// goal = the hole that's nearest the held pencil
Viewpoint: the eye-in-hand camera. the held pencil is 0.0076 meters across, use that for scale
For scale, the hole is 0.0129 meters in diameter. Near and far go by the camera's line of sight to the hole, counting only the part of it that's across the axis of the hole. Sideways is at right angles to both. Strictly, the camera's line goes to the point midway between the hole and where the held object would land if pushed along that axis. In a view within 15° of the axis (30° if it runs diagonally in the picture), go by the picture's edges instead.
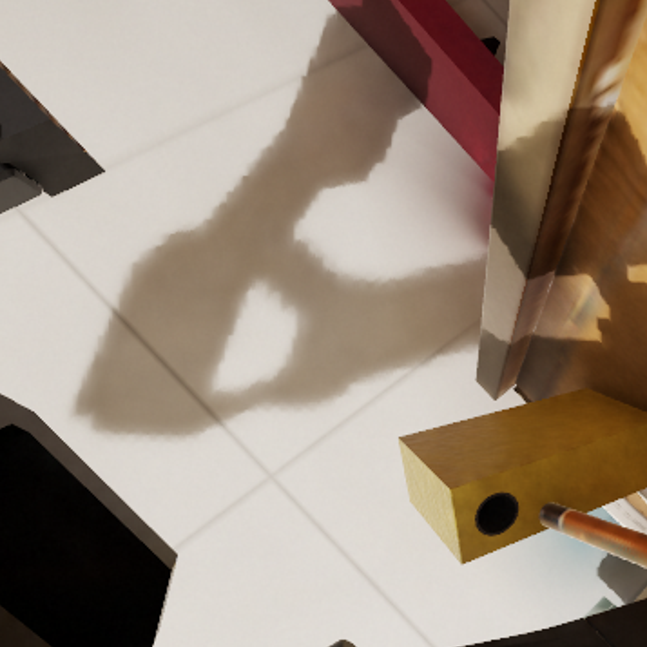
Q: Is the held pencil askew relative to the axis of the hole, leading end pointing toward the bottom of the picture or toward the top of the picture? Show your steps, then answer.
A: Leading end at x=546, y=513
30 mm back along its center line: x=606, y=535
If it were straight, that would be at x=601, y=557
The difference has a component of 19.1 px toward the top of the picture
At about 3.83 px/mm, that's 19.1 / 3.83 = 5.0 mm
Its tail end leans asin(5.0 / 30) = 10° that way, so its leading end points toward the bottom of the picture
Answer: Down
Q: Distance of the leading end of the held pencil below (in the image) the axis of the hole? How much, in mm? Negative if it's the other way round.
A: -9.9
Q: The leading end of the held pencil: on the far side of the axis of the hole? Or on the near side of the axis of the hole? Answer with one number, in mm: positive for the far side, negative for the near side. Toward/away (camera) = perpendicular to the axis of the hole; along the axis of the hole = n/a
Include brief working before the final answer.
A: Leading end at x=546, y=513, hole at x=497, y=514
Gap along the axis ≈ 14.8 mm
Pushed straight in, it lands at x=524, y=495
Its miss has a component of 8.2 px to the far side
Scale that way ≈ 2.49 px/mm
Offset = 8.2 / 2.49 = 3.3 mm
Answer: 3.3
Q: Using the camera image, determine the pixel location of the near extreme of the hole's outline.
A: x=484, y=503
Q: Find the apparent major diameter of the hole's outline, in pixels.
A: 43
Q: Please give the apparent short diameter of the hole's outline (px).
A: 32
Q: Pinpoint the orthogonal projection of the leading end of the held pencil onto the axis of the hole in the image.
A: x=518, y=533
